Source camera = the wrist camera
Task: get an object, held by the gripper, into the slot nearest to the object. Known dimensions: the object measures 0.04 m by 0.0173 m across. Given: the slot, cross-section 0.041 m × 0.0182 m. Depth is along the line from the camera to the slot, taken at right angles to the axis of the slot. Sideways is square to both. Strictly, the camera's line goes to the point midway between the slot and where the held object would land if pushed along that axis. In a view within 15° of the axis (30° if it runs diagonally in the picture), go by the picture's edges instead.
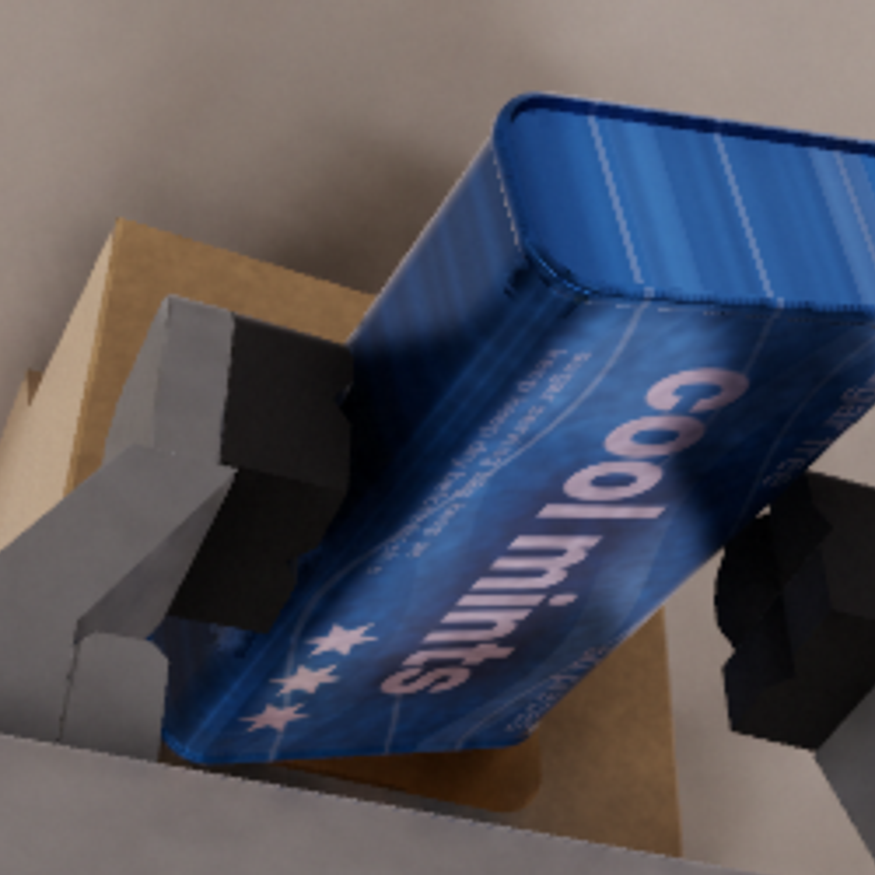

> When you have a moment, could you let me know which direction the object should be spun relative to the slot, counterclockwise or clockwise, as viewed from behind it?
Clockwise
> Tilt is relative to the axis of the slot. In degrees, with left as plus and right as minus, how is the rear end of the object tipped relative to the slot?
-3°
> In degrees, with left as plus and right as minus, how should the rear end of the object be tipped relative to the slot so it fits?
+3°
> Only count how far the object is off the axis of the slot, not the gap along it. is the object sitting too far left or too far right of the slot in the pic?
too far left
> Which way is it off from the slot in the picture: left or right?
Left
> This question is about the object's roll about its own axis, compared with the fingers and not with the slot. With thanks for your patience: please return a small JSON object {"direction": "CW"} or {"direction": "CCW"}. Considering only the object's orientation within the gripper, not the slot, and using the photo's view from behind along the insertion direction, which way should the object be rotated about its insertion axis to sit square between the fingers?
{"direction": "CW"}
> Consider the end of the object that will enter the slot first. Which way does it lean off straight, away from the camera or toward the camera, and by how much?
Away from the camera, 6°
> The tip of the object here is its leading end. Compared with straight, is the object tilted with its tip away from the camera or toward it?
It's tilted with its tip away from the camera.
